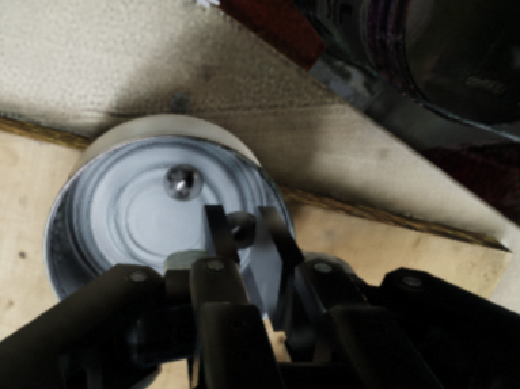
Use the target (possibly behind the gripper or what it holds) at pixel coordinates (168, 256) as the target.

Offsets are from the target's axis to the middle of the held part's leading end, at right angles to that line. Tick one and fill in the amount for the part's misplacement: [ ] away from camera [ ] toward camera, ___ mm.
Toward camera, 8.8 mm

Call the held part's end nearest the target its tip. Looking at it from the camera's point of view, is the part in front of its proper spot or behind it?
front

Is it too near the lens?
Yes

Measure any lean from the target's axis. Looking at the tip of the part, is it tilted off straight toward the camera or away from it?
Toward

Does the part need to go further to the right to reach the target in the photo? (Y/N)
N
